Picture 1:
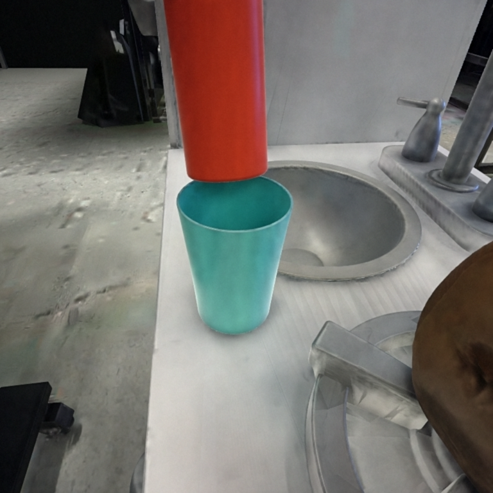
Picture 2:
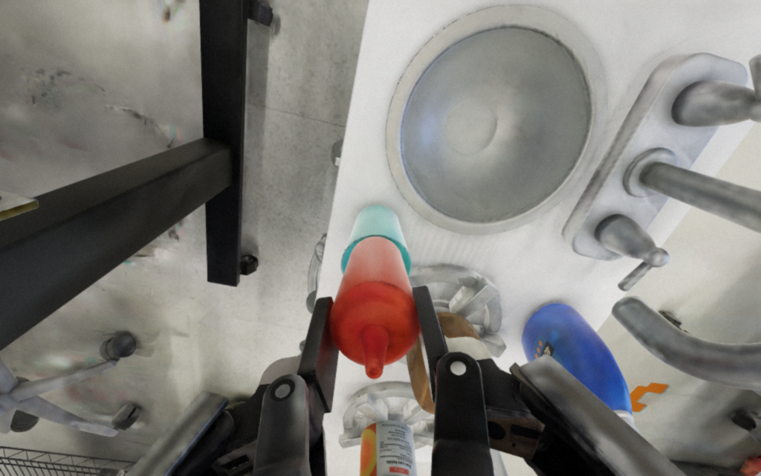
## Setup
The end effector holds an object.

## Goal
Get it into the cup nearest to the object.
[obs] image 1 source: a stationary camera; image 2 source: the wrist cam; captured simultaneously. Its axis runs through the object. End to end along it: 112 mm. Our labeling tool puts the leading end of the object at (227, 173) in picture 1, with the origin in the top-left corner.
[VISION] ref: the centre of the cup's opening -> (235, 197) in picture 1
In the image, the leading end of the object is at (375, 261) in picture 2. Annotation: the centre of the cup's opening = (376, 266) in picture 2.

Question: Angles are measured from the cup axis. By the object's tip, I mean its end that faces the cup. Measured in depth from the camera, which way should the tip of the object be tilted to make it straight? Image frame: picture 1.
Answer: Away from the camera
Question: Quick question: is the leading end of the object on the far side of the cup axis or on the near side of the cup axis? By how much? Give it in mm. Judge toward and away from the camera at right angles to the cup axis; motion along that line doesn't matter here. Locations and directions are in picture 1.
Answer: 7.9 mm to the far side
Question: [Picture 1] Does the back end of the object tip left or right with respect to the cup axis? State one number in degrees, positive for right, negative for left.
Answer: -4.7
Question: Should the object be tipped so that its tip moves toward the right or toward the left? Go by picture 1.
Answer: Its tip should move toward the left.
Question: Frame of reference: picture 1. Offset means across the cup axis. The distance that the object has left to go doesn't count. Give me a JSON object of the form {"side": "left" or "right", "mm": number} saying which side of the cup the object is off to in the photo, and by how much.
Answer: {"side": "left", "mm": 3.2}
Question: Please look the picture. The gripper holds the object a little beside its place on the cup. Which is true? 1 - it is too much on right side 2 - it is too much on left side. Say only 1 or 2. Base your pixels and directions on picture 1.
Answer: 2
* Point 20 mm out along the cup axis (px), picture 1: (235, 152)
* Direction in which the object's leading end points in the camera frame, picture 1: [0.06, 0.91, 0.41]
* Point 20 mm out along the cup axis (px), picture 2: (376, 284)
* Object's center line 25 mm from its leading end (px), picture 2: (375, 274)
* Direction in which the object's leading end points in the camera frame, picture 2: [-0.01, -0.21, 0.98]
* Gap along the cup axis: 7.1 mm
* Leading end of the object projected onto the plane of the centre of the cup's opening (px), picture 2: (375, 256)
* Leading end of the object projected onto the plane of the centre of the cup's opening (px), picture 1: (227, 188)
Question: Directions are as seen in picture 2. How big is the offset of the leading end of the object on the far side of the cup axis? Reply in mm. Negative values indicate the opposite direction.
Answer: -8.5
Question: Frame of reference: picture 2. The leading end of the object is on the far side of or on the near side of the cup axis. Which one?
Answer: Near side
